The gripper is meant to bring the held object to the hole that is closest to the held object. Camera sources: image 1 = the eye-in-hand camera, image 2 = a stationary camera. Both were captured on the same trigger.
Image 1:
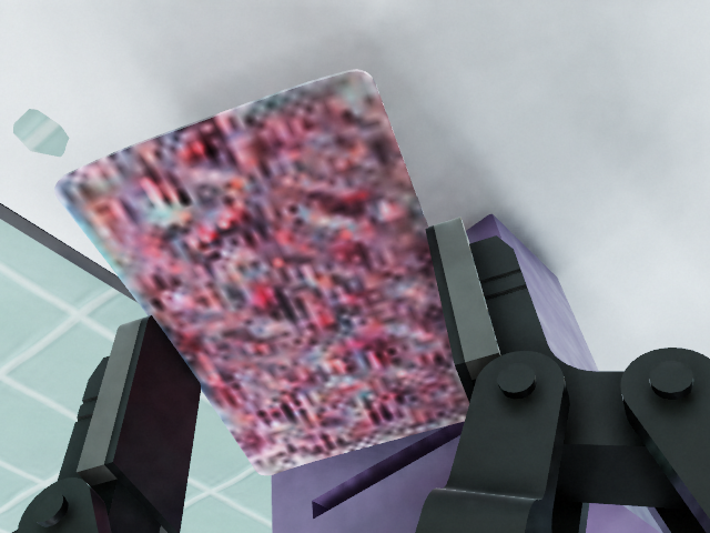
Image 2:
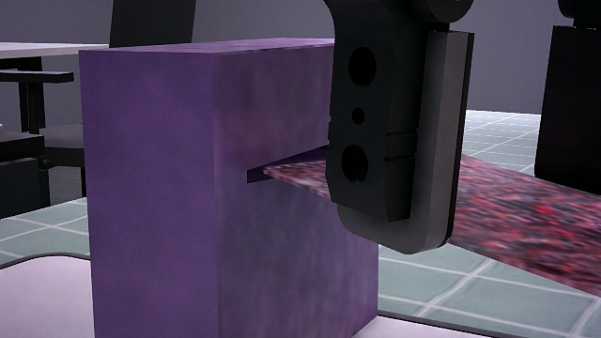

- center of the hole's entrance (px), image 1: (403, 457)
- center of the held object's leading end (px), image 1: (375, 444)
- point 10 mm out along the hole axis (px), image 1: (376, 441)
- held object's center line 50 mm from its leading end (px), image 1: (290, 285)
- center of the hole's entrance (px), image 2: (311, 160)
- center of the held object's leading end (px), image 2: (352, 157)
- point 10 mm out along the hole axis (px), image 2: (347, 163)
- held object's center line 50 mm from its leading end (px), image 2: (526, 214)
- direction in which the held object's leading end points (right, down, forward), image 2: [-0.64, -0.23, 0.73]
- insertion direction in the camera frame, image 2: [-0.88, -0.09, 0.46]
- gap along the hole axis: 11.3 mm
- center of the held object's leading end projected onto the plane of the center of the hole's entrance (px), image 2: (310, 153)
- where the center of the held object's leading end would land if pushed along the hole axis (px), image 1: (406, 462)
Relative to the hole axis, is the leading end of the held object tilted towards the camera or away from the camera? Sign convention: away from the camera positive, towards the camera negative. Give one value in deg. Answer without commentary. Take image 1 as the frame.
11
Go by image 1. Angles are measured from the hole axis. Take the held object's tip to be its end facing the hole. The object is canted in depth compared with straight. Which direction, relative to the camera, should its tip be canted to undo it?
Toward the camera
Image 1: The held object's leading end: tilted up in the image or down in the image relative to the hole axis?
down
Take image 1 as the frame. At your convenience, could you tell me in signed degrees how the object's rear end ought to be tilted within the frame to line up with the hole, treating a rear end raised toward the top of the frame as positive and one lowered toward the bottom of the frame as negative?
-20°
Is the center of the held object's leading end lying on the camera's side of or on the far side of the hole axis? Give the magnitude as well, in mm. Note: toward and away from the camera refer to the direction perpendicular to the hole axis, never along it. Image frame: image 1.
camera's side, 1.6 mm
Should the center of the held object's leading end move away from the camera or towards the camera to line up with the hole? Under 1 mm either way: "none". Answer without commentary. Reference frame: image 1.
away
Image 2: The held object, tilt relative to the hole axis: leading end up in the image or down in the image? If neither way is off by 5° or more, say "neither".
up
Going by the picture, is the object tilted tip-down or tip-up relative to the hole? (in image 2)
tip-up
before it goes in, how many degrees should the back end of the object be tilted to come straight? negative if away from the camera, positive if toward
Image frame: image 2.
-21°
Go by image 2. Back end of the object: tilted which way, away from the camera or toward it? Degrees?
Toward the camera, 21°
